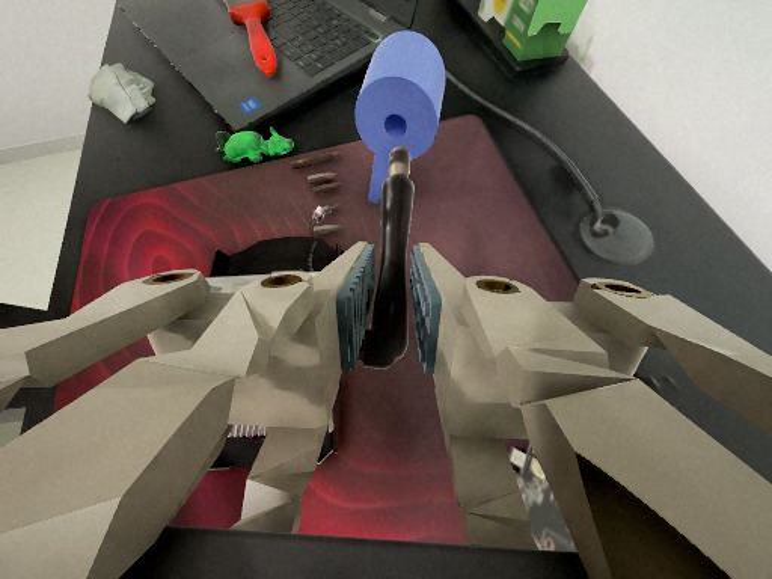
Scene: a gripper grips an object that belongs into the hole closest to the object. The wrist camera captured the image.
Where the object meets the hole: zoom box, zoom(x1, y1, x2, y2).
zoom(310, 40, 510, 240)
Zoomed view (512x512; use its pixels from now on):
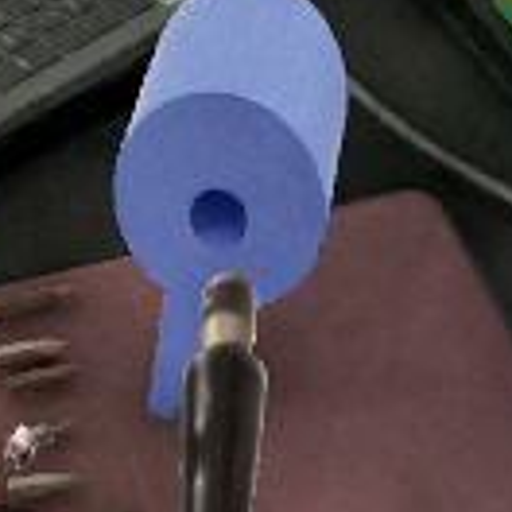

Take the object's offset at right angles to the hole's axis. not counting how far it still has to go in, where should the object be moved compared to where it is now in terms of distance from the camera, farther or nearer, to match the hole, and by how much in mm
farther, 10.0 mm

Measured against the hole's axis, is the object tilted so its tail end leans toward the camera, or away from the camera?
Toward

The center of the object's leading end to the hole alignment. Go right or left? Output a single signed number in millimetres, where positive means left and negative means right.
6.4

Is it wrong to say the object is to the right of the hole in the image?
No

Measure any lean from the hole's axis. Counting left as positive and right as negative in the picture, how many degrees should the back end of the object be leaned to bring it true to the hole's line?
6.4°

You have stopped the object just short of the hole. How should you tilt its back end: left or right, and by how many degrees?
Left, 6.4°
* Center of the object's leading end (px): (230, 291)
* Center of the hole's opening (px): (218, 219)
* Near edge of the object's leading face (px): (236, 268)
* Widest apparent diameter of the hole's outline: 62 px
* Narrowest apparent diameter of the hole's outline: 56 px
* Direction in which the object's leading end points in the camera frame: [0.08, -0.93, 0.35]
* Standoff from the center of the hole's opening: 32.3 mm
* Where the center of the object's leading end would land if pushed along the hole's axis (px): (255, 185)
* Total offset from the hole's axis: 11.9 mm
